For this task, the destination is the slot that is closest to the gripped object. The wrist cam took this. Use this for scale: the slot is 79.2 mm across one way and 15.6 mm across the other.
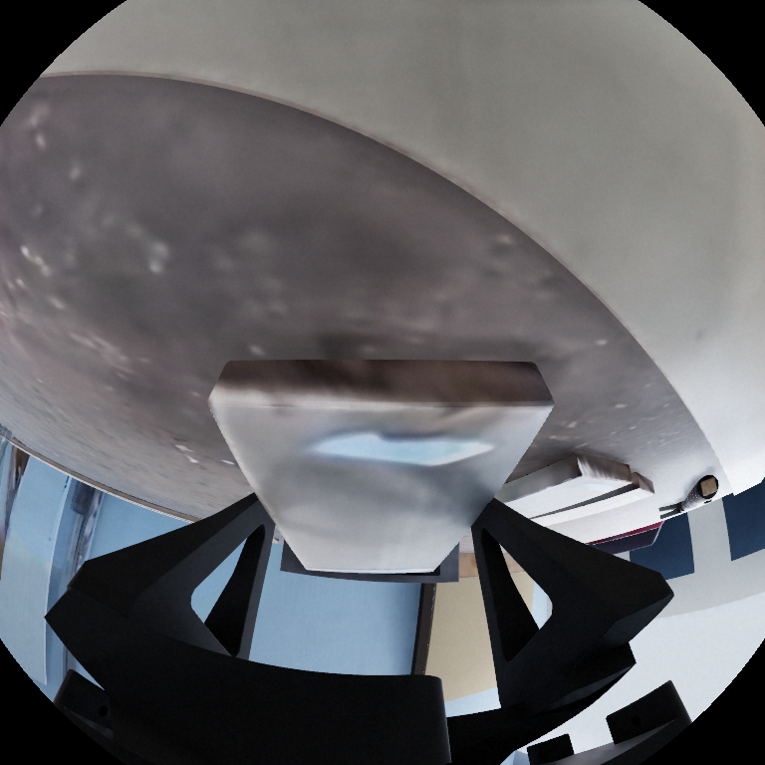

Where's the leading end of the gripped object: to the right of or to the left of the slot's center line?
left
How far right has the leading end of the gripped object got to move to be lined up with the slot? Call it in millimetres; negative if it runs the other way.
+15
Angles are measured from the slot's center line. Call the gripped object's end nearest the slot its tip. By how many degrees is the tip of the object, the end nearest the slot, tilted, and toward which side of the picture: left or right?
13.0° to the right
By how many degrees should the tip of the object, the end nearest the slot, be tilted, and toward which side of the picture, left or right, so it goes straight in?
13.0° to the left
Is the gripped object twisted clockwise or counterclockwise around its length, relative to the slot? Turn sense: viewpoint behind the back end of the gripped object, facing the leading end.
counterclockwise
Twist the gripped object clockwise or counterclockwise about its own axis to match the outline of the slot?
clockwise
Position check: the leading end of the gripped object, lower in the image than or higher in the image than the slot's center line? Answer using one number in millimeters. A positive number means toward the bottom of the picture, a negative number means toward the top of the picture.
-1
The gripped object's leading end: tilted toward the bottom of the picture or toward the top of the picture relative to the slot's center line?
down
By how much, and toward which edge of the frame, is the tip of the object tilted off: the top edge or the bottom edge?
13.4° toward the bottom edge
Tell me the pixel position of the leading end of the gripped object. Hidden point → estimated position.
[369, 562]
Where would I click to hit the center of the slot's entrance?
[386, 563]
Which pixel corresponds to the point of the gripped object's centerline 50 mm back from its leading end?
[369, 538]
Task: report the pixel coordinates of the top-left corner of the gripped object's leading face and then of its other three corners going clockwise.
[307, 548], [431, 550], [432, 572], [305, 569]
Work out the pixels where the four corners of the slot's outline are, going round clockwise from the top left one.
[327, 546], [440, 554], [440, 575], [325, 569]
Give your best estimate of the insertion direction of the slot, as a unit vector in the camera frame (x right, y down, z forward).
[-0.27, 0.52, 0.81]
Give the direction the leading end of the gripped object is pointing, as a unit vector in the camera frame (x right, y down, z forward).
[-0.04, 0.72, 0.69]
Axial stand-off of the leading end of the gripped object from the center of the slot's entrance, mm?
13 mm
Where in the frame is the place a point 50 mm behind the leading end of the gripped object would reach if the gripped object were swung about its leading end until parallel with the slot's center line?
[394, 561]
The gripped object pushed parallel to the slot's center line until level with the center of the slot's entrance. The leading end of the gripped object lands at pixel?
[364, 562]
